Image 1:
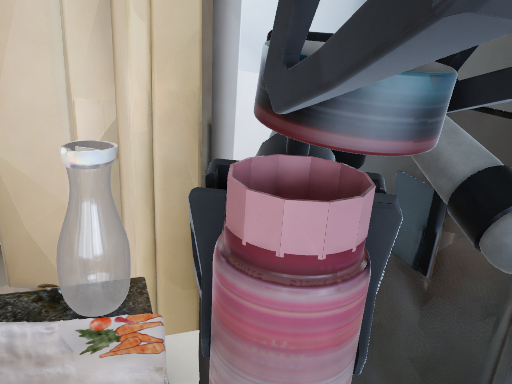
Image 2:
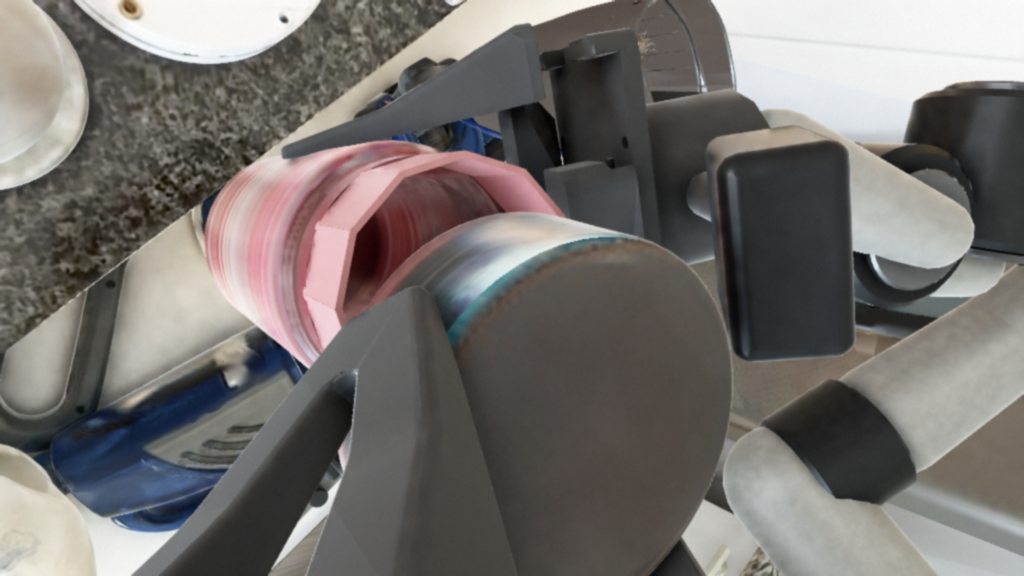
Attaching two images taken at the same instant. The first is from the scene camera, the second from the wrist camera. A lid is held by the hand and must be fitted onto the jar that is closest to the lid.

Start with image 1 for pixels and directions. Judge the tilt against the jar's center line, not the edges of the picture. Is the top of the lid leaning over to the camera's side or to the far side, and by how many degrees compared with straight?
To the camera's side, 4 degrees.
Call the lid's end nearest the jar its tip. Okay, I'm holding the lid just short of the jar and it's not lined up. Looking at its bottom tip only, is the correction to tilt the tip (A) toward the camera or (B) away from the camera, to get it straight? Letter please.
A
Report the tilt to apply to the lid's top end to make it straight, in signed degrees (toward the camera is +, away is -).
-4°
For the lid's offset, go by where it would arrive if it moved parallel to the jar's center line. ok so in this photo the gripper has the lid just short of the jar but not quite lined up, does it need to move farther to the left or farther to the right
farther to the left
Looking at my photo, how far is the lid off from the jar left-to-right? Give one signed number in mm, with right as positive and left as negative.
+13.5 mm
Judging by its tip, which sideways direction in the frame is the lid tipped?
Left
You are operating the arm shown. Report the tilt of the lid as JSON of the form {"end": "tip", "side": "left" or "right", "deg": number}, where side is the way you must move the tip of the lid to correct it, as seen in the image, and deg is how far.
{"end": "tip", "side": "right", "deg": 4}
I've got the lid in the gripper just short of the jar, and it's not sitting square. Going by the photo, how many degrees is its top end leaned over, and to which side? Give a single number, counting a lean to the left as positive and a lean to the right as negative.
-4°
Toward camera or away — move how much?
7.3 mm away from the camera.
